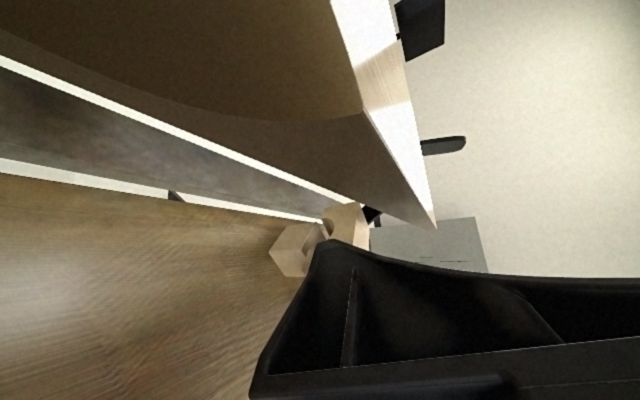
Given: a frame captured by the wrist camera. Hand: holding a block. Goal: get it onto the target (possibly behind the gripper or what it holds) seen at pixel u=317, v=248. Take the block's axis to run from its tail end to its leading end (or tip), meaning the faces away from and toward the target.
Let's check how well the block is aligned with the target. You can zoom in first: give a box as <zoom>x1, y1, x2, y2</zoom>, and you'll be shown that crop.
<zoom>250, 180, 400, 330</zoom>
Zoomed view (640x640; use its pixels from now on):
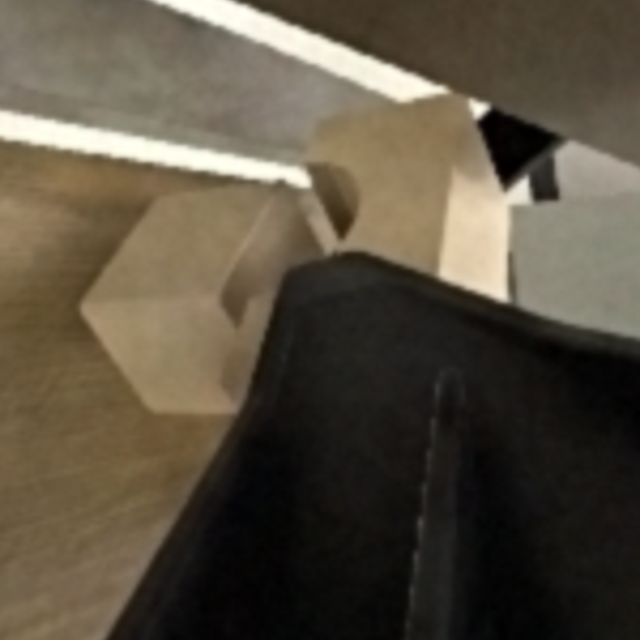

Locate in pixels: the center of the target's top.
(288, 292)

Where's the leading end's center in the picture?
(310, 291)

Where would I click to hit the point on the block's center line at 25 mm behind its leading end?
(454, 271)

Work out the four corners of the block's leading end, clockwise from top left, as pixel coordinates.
(317, 120), (370, 233), (301, 516), (217, 381)

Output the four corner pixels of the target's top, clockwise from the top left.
(285, 171), (345, 288), (291, 424), (215, 298)

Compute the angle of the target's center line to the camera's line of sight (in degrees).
58°

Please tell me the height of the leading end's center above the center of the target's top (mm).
4 mm

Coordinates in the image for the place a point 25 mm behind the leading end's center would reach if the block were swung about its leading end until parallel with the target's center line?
(450, 282)

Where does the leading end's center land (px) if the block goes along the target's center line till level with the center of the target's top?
(288, 293)

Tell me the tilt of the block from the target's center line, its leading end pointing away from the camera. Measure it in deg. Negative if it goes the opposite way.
-5

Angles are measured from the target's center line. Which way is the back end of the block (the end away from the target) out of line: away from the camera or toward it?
Away from the camera

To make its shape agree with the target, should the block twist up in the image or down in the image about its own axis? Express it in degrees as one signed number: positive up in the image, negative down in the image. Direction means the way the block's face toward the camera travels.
1

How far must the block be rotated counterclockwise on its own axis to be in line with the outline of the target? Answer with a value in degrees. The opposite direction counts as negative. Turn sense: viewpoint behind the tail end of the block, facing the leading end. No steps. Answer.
-1

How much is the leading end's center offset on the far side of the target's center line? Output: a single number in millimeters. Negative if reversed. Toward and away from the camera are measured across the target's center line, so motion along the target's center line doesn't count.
0
